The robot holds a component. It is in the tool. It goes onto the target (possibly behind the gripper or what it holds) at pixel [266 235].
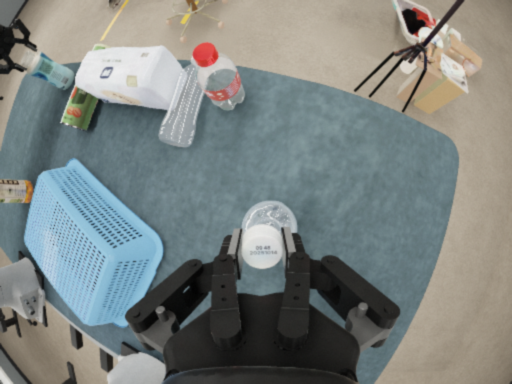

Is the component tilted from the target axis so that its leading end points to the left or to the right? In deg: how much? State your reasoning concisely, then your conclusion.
Leading end at (262, 242)
10 mm back along its center line: (262, 249)
If it were straight, that would be at (260, 244)
The difference has a component of 1.2 px to the right
At about 1.4 px/mm, that's 1.2 / 1.4 = 0.9 mm
Its tail end leans asin(0.9 / 10) = 5° that way, so its leading end points to the left
Answer: Left, 5°
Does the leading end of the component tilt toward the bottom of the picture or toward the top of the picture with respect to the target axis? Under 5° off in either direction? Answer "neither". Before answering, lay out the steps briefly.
Leading end at (262, 242)
10 mm back along its center line: (262, 249)
If it were straight, that would be at (260, 244)
The difference has a component of 4.9 px toward the bottom of the picture
At about 1.37 px/mm, that's 4.9 / 1.37 = 3.6 mm
Its tail end leans asin(3.6 / 10) = 21° that way, so its leading end points toward the top of the picture
Answer: Up
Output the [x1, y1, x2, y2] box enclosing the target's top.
[252, 221, 280, 248]
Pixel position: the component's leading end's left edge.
(241, 242)
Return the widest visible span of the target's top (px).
28 px
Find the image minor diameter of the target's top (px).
27 px
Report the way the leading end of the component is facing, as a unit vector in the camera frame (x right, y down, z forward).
[0.03, -0.33, 0.94]
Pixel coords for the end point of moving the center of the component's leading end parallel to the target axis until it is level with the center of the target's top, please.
(265, 235)
